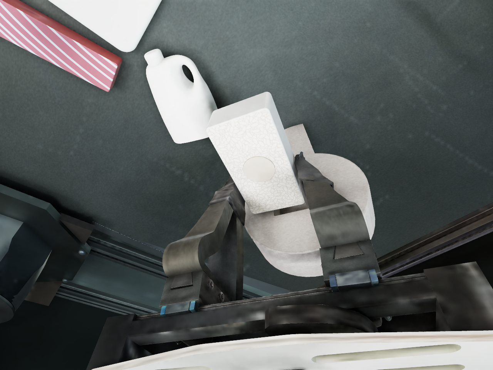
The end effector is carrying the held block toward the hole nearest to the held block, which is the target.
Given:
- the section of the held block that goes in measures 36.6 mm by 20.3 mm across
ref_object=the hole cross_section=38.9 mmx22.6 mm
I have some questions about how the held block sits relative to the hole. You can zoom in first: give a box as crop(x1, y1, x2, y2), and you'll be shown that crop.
crop(190, 100, 360, 270)
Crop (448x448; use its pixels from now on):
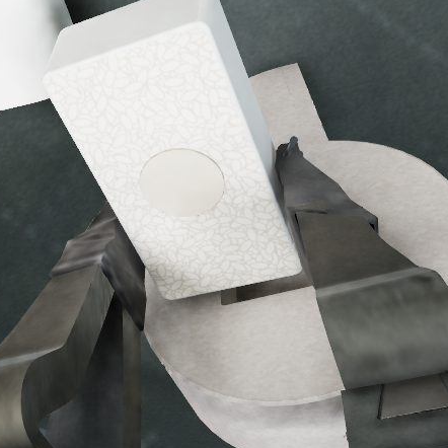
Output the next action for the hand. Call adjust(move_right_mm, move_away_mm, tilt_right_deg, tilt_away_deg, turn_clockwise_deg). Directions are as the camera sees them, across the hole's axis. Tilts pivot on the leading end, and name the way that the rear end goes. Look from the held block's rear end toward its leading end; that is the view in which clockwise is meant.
adjust(14.1, -3.6, -2, -5, -1)
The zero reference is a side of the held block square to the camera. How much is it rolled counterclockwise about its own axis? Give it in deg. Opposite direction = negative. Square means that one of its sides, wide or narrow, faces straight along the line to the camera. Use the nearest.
-18
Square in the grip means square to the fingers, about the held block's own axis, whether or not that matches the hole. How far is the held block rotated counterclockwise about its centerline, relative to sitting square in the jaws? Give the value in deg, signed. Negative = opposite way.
-2
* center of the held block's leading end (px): (233, 260)
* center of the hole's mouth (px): (292, 255)
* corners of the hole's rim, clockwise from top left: (219, 241), (362, 205), (376, 271), (221, 306)
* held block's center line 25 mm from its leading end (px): (200, 188)
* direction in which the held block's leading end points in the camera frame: [0.38, 0.72, 0.58]
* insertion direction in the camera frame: [0.39, 0.66, 0.64]
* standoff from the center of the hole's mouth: 3 mm
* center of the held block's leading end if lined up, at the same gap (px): (289, 246)
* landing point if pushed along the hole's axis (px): (237, 268)
